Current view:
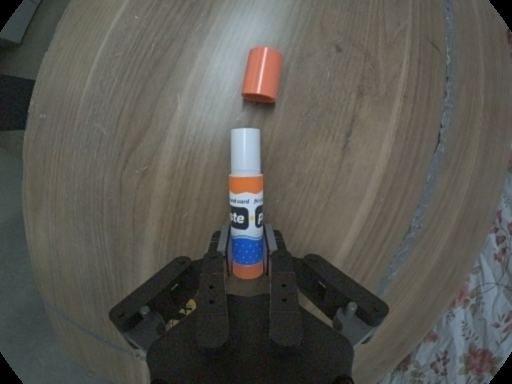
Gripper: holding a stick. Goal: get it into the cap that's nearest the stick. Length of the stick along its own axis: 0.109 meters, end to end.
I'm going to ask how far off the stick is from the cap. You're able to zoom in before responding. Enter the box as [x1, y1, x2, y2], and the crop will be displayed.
[150, 20, 340, 210]
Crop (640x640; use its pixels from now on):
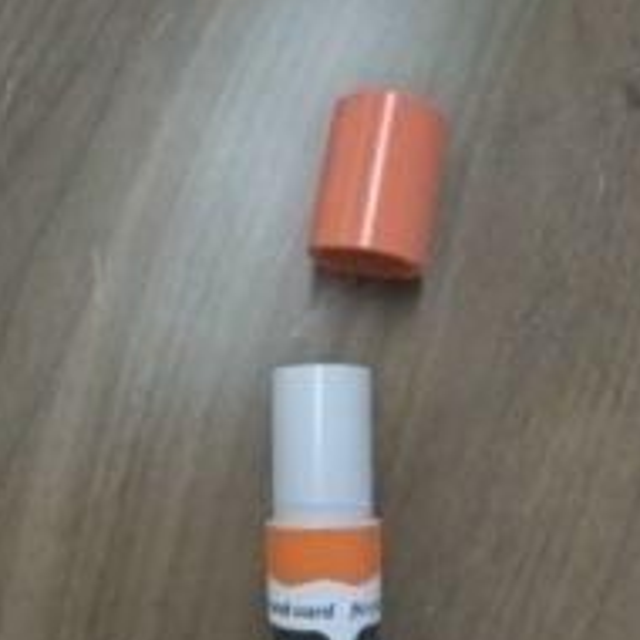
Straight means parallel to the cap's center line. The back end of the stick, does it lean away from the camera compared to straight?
No
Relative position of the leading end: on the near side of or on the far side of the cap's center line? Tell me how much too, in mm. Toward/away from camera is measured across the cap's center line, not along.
Hard to tell from this view: somewhere between 9 mm to the near side and 5 mm to the far side. I'd look again from closer, or from another side.
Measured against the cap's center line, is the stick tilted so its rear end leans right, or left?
Right
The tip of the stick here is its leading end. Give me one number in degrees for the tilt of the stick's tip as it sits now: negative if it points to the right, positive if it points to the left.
+10°
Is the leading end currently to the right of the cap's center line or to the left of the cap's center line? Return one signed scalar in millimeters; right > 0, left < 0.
-5
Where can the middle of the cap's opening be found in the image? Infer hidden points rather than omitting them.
(365, 262)
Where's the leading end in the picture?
(321, 371)
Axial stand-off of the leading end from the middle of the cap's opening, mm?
24 mm
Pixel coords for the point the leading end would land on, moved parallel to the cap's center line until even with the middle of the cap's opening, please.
(340, 259)
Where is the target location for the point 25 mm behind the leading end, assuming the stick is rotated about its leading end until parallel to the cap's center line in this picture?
(302, 488)
